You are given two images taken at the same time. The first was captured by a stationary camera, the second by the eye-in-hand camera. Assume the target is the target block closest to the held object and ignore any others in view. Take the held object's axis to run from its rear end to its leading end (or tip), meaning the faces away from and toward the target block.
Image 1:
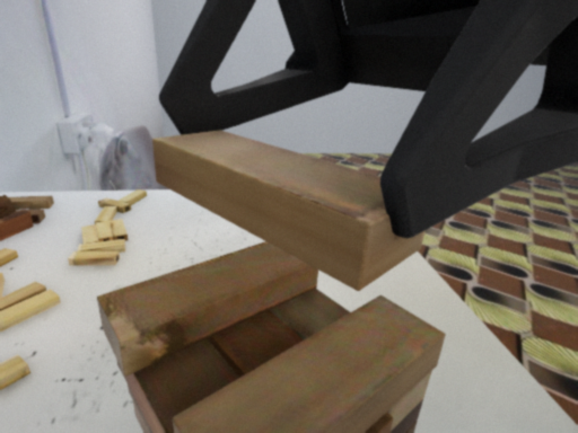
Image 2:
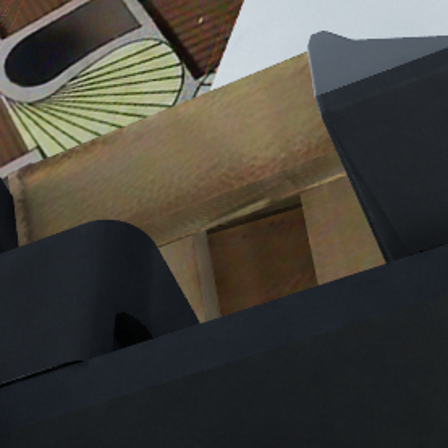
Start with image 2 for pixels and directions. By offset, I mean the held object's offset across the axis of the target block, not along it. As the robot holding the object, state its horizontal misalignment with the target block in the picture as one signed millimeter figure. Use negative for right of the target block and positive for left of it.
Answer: +1.7 mm
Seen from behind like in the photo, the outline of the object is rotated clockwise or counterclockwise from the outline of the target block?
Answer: counterclockwise
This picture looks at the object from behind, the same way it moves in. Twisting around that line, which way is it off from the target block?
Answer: Counterclockwise.
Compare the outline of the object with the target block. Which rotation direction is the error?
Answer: Counterclockwise
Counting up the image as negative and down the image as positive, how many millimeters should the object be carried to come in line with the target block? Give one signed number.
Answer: +2.2 mm
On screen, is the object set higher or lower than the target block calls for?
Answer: higher
